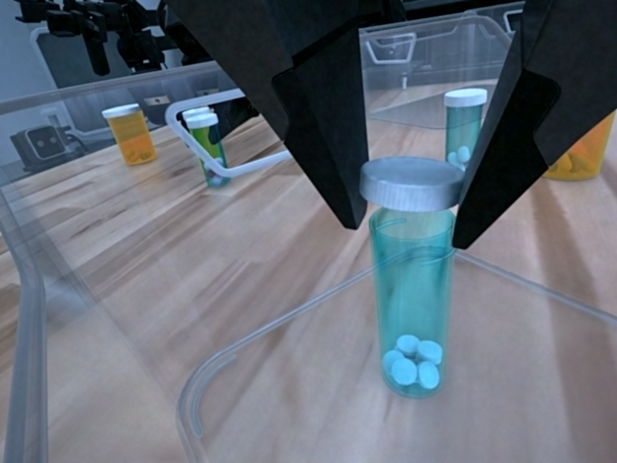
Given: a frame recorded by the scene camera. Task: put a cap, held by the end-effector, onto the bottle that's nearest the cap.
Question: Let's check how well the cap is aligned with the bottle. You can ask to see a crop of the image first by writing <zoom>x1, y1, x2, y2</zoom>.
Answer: <zoom>310, 110, 500, 300</zoom>
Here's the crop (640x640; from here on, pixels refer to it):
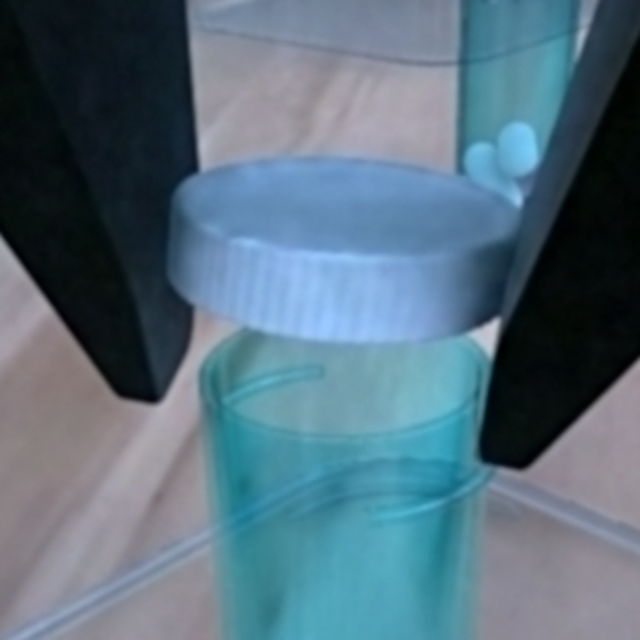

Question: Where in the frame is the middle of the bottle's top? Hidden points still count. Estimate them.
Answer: (341, 367)

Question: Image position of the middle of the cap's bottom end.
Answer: (333, 279)

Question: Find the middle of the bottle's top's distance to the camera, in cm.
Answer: 10.1 cm

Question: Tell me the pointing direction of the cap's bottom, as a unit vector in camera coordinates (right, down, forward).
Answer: [0.01, 0.89, 0.46]

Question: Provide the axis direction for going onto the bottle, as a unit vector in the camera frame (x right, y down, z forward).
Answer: [0.14, 0.87, 0.47]

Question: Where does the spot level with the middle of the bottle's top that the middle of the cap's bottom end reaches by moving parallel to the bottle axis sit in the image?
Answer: (334, 353)

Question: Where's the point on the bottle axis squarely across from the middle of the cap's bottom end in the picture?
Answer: (340, 292)

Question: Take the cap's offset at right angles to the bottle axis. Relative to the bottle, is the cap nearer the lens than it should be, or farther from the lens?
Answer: Farther

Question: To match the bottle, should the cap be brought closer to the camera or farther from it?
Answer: Closer

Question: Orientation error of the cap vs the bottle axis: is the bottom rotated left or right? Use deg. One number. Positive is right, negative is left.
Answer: -7

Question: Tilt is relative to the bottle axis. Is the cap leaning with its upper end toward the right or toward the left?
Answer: Its upper end is leaning toward the right.

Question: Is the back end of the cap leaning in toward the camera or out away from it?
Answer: away
